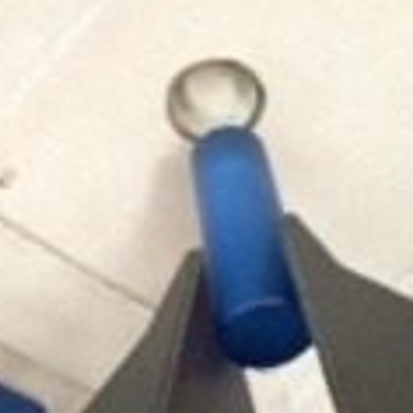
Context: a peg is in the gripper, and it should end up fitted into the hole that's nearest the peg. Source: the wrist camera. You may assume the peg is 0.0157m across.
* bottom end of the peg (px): (227, 157)
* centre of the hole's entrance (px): (214, 102)
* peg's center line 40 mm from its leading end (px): (258, 296)
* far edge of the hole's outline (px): (221, 137)
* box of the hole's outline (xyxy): [171, 65, 256, 138]
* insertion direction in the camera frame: [-0.12, -0.65, 0.75]
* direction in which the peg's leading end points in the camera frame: [-0.12, -0.64, 0.76]
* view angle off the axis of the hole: 31°
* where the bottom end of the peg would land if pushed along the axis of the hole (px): (217, 109)
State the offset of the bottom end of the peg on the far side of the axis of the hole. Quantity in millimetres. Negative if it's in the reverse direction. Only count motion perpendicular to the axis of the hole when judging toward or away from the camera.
1.8
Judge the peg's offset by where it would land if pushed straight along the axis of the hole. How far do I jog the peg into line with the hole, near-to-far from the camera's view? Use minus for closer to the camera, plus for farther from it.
-1.8 mm
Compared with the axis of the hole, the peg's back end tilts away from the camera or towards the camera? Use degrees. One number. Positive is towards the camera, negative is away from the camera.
0
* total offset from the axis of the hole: 1.9 mm
